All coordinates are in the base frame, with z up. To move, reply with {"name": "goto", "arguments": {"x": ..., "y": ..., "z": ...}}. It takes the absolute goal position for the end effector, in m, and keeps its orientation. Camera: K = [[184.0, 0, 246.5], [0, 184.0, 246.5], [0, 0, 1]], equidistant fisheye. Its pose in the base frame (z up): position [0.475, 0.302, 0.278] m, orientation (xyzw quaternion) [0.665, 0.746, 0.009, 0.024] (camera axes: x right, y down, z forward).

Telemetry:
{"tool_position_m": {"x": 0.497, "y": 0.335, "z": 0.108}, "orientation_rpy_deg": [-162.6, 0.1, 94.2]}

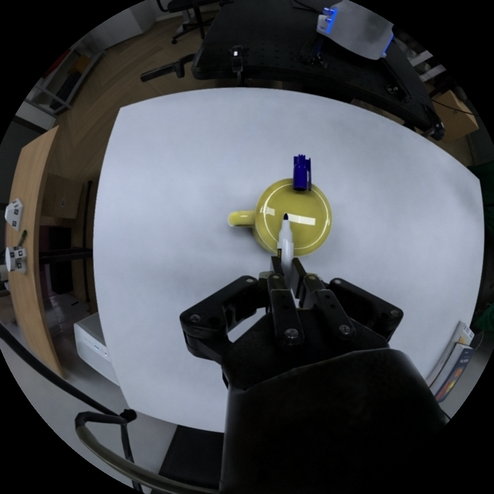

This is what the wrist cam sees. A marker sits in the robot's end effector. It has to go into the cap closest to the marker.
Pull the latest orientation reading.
[-162.6, 0.1, 94.2]

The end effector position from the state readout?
{"x": 0.497, "y": 0.335, "z": 0.108}
